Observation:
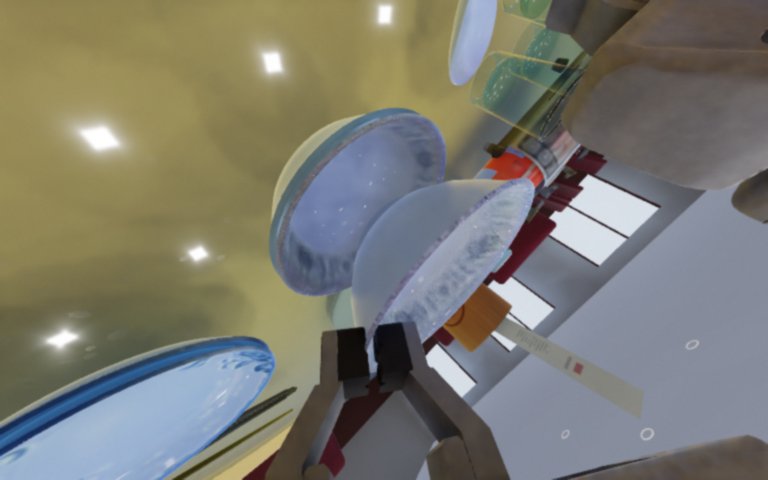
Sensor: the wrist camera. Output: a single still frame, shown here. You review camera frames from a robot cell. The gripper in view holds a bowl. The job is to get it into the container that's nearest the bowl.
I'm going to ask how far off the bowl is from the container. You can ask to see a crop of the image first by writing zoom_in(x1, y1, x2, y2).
zoom_in(180, 60, 470, 350)
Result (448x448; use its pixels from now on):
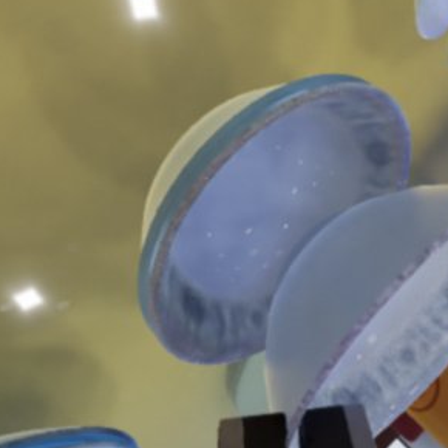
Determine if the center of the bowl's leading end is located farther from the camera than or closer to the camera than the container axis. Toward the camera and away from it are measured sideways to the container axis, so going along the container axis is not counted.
Farther
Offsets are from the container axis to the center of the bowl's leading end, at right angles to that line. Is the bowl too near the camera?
No
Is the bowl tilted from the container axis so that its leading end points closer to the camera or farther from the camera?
Farther
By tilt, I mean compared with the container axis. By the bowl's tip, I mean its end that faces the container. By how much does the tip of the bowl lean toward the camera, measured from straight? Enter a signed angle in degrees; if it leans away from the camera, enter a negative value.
-6°
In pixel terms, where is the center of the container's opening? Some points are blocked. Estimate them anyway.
(306, 249)
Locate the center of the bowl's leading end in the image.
(327, 266)
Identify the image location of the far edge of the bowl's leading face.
(349, 285)
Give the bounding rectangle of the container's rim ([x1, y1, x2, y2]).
[159, 94, 407, 360]
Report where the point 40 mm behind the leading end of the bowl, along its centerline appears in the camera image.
(406, 335)
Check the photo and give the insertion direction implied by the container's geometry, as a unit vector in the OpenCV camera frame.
[-0.68, -0.61, 0.42]
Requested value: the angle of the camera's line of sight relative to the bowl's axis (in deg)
59°
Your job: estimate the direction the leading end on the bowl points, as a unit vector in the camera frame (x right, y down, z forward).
[-0.63, -0.58, 0.51]
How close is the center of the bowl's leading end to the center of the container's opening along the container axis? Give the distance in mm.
6 mm
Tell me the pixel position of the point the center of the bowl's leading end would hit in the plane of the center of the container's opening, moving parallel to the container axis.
(317, 257)
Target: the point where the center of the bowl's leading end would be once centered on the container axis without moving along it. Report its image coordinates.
(317, 258)
